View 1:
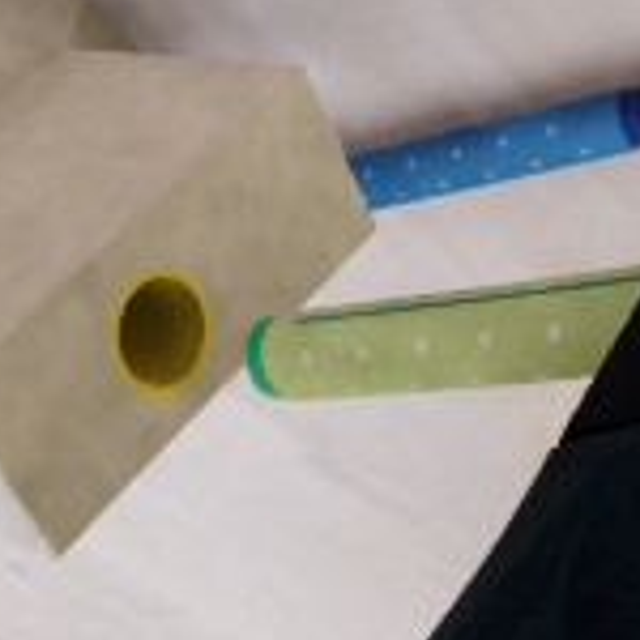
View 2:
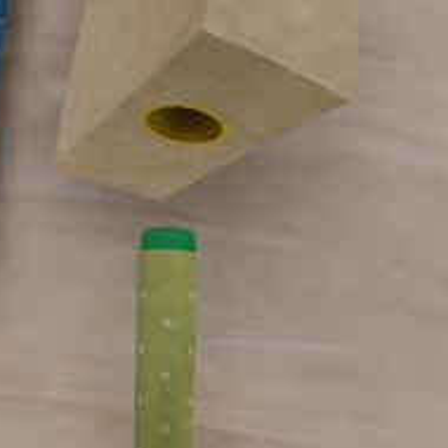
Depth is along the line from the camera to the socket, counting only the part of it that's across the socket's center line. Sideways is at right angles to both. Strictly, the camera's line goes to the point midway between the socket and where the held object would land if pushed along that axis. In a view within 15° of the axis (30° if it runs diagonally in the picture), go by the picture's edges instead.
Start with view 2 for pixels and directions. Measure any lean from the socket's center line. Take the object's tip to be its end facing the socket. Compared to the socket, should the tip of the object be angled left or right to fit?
Right.
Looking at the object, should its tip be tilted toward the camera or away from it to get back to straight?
away
